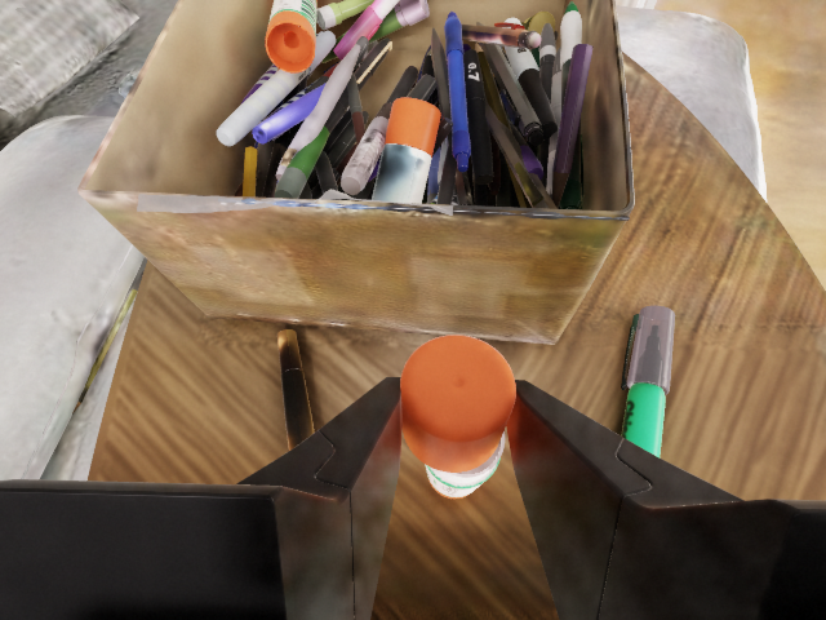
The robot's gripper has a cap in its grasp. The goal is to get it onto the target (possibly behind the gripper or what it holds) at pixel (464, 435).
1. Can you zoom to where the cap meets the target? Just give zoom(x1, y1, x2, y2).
zoom(360, 330, 540, 510)
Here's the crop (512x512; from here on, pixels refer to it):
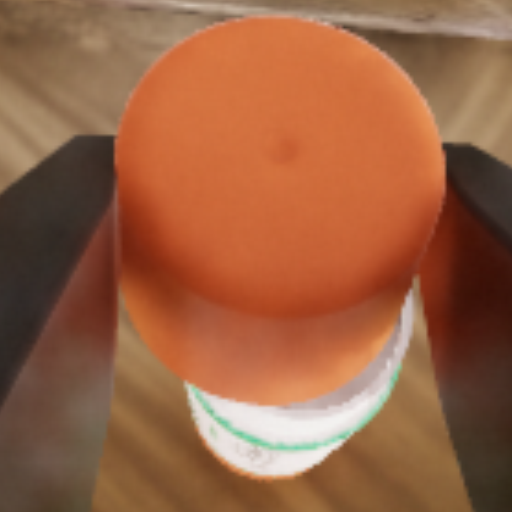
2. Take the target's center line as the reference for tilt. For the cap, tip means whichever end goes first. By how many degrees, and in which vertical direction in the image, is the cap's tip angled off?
11° down
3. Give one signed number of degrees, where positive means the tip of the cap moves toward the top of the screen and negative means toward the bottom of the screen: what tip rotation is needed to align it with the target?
11
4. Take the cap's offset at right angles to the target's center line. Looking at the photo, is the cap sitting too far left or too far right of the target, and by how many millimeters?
Too far left, 4.2 mm
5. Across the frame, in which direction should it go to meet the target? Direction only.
right
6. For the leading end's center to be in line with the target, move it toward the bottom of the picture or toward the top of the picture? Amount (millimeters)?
down, 0.9 mm
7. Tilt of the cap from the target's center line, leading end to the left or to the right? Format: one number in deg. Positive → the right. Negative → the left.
-2
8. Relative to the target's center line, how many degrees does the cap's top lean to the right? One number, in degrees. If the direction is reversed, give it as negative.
2
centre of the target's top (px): (298, 299)
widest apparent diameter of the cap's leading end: 287 px
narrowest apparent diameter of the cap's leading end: 267 px
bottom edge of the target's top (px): (304, 421)
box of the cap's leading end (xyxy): [119, 135, 404, 406]
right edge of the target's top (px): (414, 299)
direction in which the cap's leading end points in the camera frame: [0.01, 0.58, 0.81]
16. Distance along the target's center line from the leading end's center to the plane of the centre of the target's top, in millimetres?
Can't tell exactly when looking along the axis: about 9 to 23 mm. A look from the side would help.
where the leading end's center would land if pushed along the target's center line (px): (256, 290)
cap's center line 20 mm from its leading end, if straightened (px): (268, 211)
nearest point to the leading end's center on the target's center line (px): (307, 272)
